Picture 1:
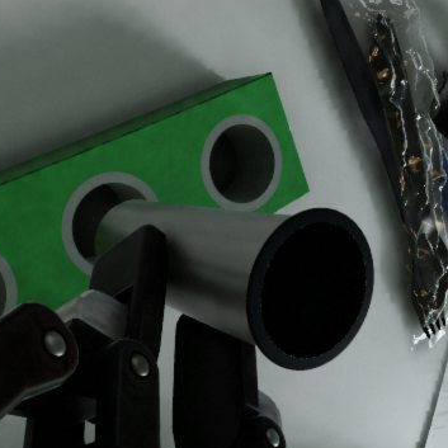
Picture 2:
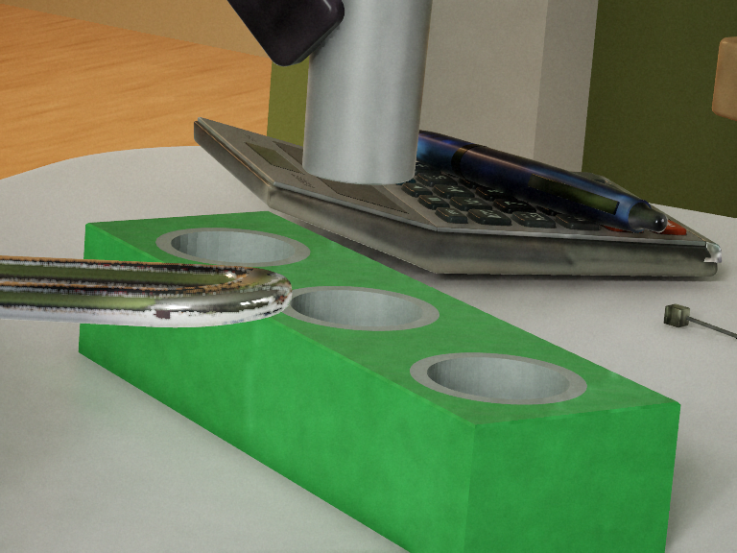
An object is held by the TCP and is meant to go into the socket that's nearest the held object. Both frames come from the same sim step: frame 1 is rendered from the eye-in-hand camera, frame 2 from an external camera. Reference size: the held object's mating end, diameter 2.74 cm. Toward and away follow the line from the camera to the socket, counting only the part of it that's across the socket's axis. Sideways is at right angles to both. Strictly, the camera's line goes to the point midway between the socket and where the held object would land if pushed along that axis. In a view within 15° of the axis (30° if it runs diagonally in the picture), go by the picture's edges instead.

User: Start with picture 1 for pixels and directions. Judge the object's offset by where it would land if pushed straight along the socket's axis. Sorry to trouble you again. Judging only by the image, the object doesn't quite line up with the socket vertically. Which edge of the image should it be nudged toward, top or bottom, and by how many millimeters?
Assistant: Top, 3 mm
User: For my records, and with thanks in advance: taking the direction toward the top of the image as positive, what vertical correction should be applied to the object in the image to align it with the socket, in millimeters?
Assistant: +3 mm
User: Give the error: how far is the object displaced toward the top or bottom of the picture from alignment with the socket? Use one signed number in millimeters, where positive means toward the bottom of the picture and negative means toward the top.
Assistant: +3 mm
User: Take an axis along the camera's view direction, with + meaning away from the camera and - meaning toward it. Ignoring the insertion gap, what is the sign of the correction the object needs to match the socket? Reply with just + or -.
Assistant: +
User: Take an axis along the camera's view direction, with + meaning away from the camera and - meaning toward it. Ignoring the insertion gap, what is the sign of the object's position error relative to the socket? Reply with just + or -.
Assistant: -
